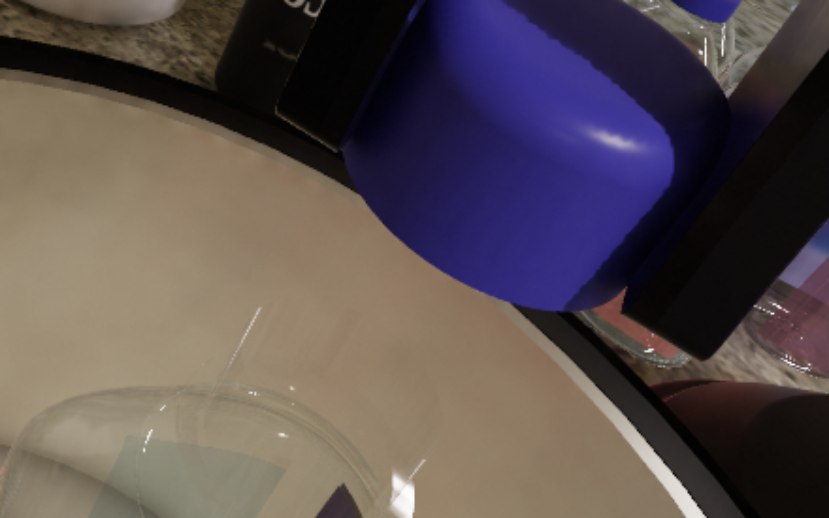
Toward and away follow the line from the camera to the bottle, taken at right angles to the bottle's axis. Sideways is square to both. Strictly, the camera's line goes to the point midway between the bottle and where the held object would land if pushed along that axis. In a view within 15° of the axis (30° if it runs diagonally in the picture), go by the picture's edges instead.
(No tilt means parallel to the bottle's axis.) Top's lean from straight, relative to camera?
5° toward the camera.
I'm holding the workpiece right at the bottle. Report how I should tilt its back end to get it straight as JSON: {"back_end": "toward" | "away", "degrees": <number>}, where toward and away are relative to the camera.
{"back_end": "away", "degrees": 5}
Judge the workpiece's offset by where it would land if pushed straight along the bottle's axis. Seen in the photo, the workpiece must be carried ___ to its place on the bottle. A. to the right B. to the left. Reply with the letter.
B
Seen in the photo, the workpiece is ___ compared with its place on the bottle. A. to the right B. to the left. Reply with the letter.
A
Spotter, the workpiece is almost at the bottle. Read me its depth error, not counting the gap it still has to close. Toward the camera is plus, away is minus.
-1 mm
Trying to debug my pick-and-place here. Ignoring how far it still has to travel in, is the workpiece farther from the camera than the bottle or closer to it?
Farther
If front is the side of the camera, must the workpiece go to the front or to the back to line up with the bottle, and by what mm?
To the front, 1 mm.
